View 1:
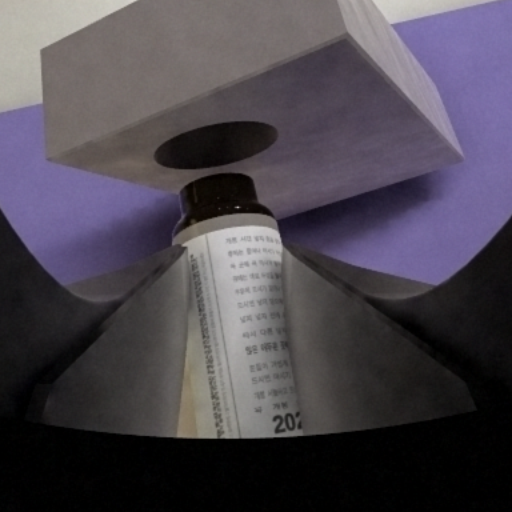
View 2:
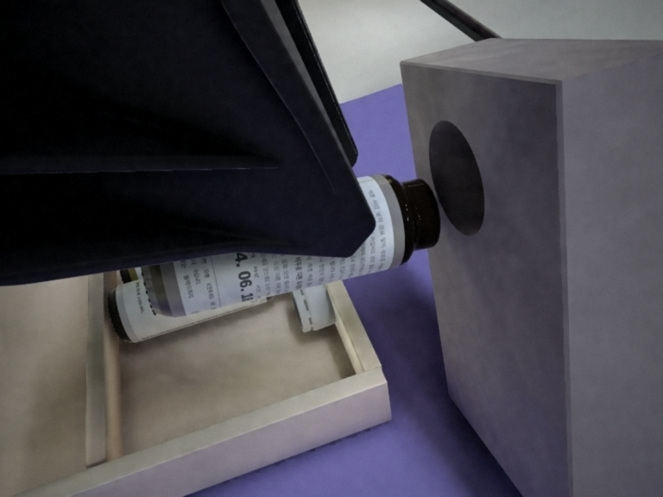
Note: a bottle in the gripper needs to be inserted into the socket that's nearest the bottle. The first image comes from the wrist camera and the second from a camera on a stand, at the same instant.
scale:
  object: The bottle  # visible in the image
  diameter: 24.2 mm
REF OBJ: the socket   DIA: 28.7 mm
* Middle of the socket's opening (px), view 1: (216,147)
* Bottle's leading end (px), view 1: (216,189)
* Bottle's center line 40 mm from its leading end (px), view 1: (252,378)
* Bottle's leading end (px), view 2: (423,213)
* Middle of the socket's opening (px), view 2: (454,179)
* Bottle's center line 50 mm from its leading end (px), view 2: (232,252)
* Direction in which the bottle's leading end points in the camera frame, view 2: [0.95, -0.20, 0.24]
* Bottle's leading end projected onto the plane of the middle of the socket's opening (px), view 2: (446,206)
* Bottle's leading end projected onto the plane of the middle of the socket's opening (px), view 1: (211,163)

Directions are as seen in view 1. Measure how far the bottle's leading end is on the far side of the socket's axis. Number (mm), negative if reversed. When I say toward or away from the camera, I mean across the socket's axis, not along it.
11

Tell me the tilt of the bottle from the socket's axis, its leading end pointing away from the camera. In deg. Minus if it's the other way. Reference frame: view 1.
7.4

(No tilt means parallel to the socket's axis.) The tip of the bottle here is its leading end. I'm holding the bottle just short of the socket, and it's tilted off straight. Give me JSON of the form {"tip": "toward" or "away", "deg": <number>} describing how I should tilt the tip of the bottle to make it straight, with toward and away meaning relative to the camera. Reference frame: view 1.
{"tip": "toward", "deg": 7.4}

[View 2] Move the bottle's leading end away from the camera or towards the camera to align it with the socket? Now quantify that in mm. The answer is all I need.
Towards, 10 mm

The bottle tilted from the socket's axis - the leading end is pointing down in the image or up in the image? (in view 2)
Down

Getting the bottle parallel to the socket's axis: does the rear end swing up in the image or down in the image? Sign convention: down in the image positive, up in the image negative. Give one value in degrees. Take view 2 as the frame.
4.8

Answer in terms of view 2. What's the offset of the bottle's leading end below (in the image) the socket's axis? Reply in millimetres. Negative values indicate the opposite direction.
6

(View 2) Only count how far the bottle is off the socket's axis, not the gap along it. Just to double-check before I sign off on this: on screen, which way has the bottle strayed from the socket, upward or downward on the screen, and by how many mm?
Downward, 6 mm
